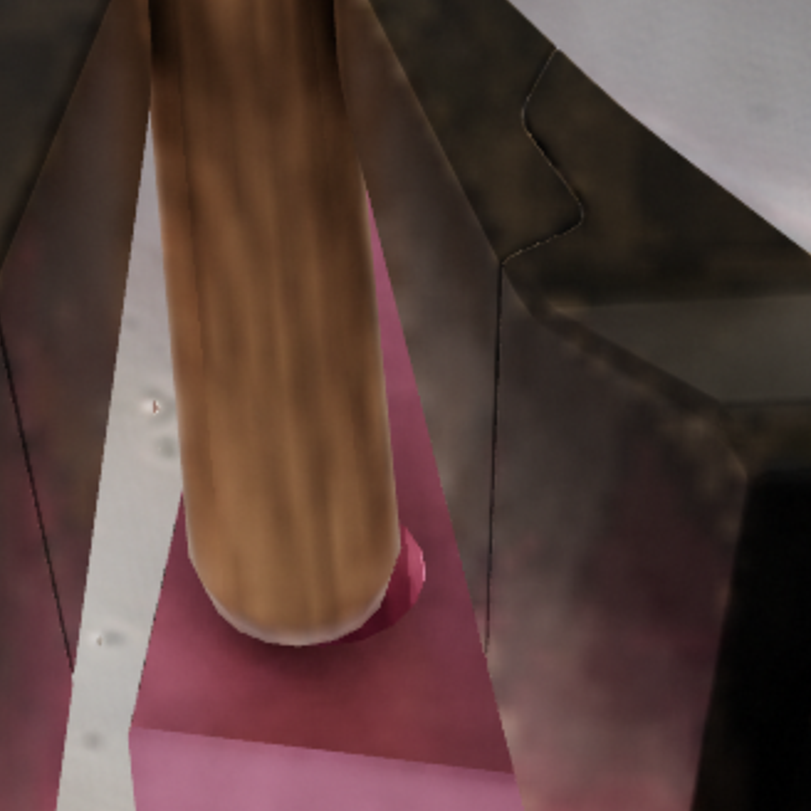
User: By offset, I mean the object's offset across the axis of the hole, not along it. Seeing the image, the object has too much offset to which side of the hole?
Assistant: The left
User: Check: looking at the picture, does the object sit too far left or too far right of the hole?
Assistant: Too far left
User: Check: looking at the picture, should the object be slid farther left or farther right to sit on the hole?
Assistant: Farther right
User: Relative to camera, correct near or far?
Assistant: Far
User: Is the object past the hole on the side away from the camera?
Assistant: No
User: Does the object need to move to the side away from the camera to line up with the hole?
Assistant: Yes
